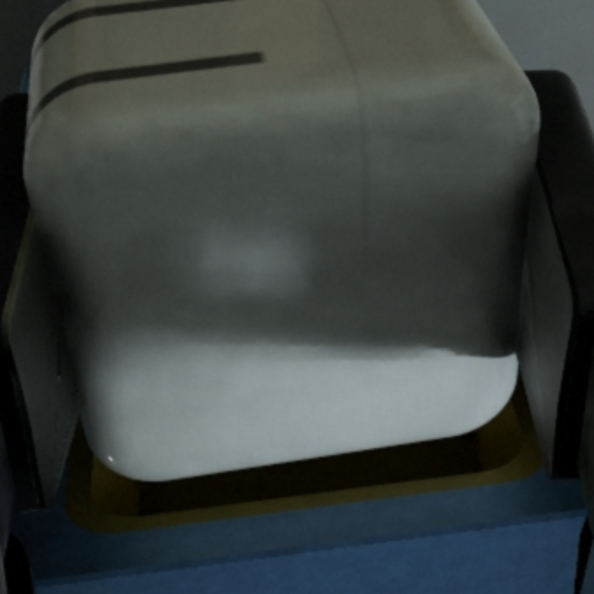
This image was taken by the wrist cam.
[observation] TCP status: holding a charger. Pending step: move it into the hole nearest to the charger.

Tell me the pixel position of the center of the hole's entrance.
(298,391)
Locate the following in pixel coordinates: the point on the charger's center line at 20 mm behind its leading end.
(282,242)
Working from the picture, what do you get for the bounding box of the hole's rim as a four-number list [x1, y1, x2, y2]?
[88, 283, 533, 523]
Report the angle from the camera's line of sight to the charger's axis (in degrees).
46
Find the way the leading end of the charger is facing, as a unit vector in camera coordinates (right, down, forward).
[0.05, 0.80, 0.60]
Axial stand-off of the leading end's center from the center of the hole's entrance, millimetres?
3.1 mm
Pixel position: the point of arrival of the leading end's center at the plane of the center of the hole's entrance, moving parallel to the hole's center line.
(296,402)
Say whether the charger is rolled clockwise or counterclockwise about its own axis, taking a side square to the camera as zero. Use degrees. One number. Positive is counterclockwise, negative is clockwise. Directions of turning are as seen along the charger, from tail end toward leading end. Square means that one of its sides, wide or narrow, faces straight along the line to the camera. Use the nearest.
6
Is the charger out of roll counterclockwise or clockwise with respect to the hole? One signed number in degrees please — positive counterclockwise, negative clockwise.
4
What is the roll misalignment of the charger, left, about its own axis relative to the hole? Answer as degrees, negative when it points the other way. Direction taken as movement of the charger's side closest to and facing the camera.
-4
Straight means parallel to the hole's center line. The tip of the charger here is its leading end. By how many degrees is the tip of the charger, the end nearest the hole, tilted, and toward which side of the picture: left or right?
2° to the left
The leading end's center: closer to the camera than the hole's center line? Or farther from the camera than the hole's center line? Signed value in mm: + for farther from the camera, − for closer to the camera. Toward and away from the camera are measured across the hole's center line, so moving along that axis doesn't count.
-1.6
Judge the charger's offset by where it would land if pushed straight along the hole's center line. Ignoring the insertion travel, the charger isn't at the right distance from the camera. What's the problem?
It's too close to the camera.
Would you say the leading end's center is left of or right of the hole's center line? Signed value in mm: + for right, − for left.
-0.4
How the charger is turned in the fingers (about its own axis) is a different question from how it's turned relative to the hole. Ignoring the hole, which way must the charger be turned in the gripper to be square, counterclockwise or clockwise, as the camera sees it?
It must be turned clockwise in the gripper.
